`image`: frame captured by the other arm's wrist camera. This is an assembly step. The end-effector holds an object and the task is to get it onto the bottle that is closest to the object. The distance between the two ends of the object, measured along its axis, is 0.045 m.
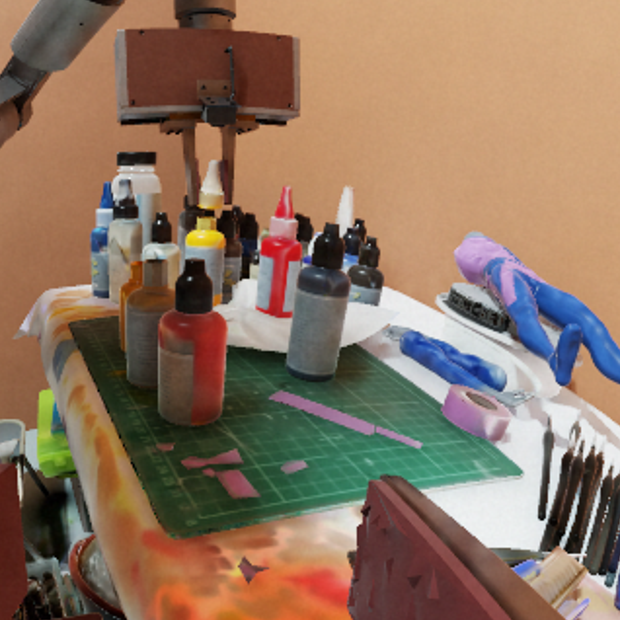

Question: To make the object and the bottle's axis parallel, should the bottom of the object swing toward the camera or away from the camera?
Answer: toward
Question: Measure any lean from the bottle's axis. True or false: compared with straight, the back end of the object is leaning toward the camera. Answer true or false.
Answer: true
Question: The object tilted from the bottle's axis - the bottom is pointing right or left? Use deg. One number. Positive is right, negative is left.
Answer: -1.7
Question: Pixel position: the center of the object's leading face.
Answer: (210, 206)
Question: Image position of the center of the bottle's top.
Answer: (206, 218)
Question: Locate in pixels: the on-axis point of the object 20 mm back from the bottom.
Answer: (212, 186)
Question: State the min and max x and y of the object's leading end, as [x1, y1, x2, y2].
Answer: [197, 203, 222, 209]
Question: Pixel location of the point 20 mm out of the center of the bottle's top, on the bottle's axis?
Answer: (207, 197)
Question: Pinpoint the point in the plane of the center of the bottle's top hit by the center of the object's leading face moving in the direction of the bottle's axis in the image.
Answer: (209, 217)
